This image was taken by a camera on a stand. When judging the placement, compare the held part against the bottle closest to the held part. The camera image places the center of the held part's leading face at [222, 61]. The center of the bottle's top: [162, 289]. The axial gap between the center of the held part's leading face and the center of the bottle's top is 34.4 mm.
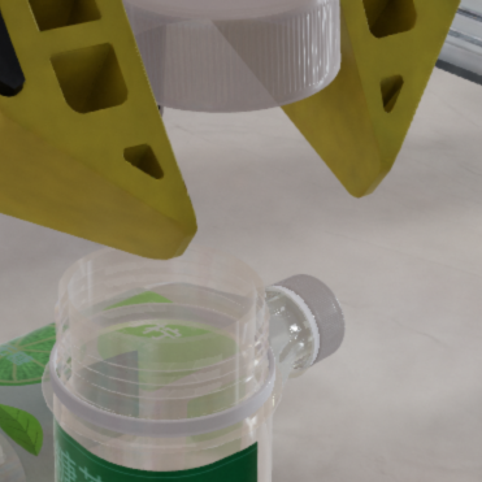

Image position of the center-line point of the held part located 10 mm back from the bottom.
[219, 4]
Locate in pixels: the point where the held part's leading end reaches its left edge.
[102, 62]
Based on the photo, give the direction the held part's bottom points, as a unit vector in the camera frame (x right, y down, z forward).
[-0.05, 0.77, 0.63]
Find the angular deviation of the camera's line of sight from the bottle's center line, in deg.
60°
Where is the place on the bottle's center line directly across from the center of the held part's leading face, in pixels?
[161, 102]
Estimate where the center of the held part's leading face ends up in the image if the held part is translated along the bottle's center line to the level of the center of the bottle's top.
[220, 240]
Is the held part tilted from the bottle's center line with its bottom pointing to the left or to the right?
right
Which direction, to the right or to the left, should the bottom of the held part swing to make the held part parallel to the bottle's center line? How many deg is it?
left, 4°
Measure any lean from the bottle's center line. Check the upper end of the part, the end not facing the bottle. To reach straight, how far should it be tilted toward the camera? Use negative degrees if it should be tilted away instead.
-2°
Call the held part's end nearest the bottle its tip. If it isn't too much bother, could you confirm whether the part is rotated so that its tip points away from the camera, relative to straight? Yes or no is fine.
Yes
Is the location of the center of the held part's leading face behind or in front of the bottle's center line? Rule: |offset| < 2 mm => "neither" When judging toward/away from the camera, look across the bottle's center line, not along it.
behind
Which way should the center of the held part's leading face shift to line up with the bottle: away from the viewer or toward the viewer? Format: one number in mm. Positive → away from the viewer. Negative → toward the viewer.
-18.2
